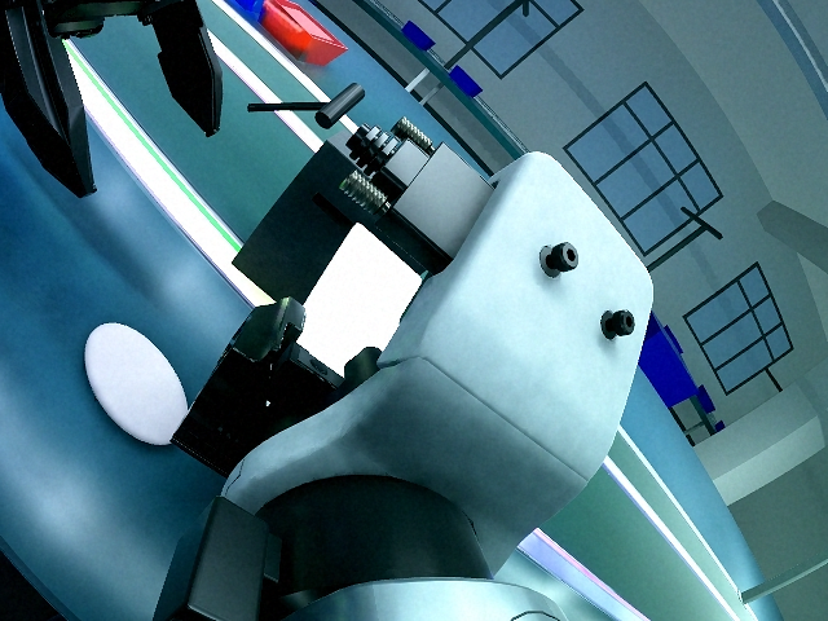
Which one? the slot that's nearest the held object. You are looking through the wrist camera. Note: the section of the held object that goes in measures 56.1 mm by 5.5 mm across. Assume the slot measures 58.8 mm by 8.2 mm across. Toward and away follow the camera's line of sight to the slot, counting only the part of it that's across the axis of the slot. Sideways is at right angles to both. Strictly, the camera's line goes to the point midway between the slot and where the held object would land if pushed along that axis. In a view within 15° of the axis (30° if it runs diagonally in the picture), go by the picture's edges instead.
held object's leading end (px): (388, 252)
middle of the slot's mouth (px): (346, 225)
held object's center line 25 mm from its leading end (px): (380, 270)
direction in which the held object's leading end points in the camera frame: [0.13, -0.55, 0.83]
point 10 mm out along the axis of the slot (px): (342, 231)
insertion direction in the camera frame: [0.13, -0.55, 0.83]
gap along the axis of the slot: 7.9 mm
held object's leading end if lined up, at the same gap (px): (343, 229)
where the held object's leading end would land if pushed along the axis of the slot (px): (390, 247)
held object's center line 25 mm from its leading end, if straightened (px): (380, 270)
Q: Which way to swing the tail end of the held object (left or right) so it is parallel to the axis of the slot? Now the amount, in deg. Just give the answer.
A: 0 degrees
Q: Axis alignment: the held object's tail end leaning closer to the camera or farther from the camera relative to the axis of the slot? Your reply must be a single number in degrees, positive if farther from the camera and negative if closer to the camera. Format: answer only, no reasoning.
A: 0
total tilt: 0 degrees
